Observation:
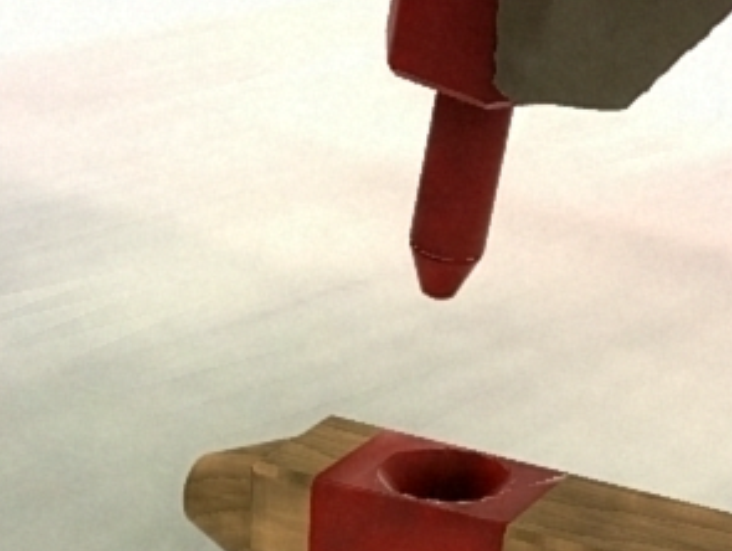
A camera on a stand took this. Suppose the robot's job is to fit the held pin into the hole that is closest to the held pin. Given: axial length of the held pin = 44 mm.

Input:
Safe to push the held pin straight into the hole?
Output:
Not yet. Tilt the held pin's upper end 7 deg to the left and 8 deg further from the camera, pivoting on its leading end. Shift the held pin 1.7 mm to the right and 2.0 mm further from the camera. Then push it straight in.
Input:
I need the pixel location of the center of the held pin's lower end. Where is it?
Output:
[437, 293]
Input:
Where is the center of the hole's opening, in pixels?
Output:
[444, 474]
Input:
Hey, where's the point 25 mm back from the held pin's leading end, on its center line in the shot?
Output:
[486, 38]
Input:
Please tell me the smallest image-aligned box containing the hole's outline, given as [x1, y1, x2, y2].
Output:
[384, 451, 503, 499]
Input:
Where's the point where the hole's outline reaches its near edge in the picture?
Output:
[442, 499]
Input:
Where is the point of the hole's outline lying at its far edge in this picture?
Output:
[445, 451]
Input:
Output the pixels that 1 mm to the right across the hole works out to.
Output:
10.5
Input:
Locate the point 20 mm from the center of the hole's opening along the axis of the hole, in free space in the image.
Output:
[457, 275]
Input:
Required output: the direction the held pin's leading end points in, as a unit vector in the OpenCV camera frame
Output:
[-0.17, 0.86, 0.48]
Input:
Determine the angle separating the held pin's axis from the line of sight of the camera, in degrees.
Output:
64 deg
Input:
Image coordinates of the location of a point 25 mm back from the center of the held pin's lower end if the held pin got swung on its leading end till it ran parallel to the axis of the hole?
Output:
[454, 23]
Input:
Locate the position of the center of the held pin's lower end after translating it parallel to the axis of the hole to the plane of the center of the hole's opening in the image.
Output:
[425, 481]
